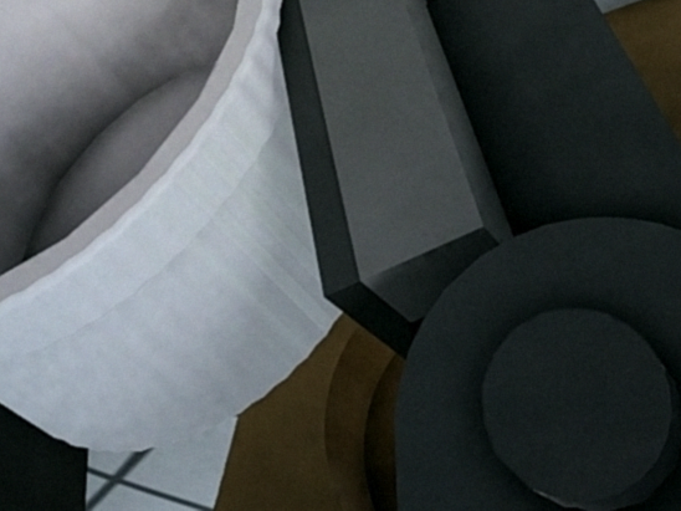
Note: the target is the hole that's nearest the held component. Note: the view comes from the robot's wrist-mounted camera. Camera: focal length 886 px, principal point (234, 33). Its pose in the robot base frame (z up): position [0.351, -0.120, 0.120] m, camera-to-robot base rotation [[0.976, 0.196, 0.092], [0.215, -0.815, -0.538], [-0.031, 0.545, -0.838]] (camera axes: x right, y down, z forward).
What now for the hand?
Tilt the held component's back end 6 degrees toward the bottom of the picture, pivoting on its leading end. Shift the held component 1.6 mm to the right and 1.7 mm toward the top of the picture. Then push it straight in.

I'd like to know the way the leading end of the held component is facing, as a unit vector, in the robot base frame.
[0.69, -0.71, -0.11]

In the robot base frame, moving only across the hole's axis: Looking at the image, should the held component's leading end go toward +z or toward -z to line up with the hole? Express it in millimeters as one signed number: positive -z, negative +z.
1.5

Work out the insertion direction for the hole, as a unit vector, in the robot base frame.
[0.69, -0.69, -0.22]

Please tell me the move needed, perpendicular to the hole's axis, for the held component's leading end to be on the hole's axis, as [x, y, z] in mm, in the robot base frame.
[1.0, 1.5, -1.5]
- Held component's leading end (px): (192, 228)
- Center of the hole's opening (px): (463, 412)
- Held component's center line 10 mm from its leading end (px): (104, 142)
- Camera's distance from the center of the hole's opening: 10.1 cm
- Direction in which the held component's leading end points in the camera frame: [0.53, 0.65, 0.54]
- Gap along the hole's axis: 47.1 mm
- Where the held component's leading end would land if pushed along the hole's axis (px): (451, 432)
